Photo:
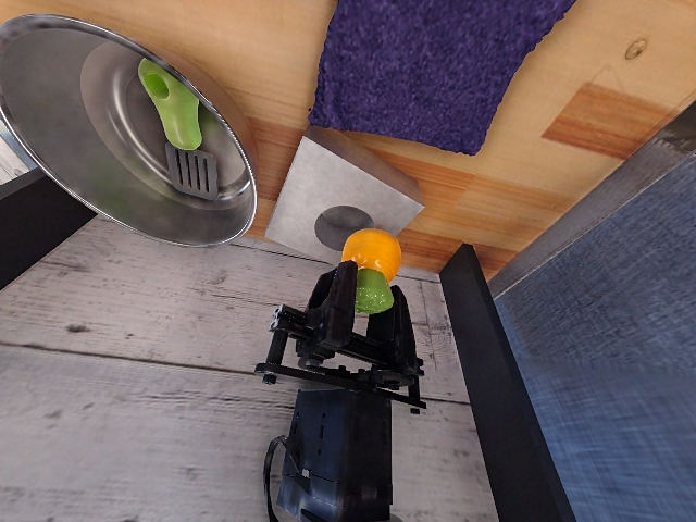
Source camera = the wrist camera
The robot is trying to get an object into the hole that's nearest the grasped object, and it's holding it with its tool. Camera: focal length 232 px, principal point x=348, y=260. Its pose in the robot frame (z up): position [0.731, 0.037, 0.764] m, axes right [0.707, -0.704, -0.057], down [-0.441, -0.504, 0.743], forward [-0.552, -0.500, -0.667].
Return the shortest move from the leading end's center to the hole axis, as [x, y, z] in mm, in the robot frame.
[-11.4, 17.2, 0.0]
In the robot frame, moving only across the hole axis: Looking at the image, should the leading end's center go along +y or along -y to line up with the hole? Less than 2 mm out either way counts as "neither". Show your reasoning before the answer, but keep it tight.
Move right ≈ -20.2 mm, along [0.71, -0.70, 0.00]
Move to the far side ≈ -4.1 mm, along [-0.70, -0.71, 0.00]
y: -20.2 × -0.7 + -4.1 × -0.71 = 17.1 mm
Final answer: +y
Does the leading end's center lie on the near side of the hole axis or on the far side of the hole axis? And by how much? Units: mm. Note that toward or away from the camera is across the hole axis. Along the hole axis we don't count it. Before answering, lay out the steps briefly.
Leading end at x=372, y=245, hole at x=344, y=230
Gap along the axis ≈ 9.5 mm
Pushed straight in, it lands at x=372, y=236
Its miss has a component of 4.3 px to the far side
Scale that way ≈ 1.04 px/mm
Offset = 4.3 / 1.04 = 4.1 mm
Final answer: far side, 4.1 mm
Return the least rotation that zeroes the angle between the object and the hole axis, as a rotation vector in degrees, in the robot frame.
[-1, 7, 0]
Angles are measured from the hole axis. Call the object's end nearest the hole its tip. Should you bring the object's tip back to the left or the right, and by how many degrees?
The left, 4°
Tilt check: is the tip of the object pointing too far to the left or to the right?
right
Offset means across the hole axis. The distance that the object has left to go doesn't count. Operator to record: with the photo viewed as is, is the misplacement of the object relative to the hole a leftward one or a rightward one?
Rightward
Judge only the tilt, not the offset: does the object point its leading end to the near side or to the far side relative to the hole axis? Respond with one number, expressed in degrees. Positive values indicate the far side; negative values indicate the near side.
-5
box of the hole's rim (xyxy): [314, 205, 375, 251]
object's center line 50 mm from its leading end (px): x=366, y=310
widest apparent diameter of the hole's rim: 61 px
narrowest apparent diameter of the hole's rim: 46 px
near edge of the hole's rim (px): x=344, y=204
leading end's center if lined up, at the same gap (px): x=343, y=239
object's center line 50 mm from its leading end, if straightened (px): x=373, y=306
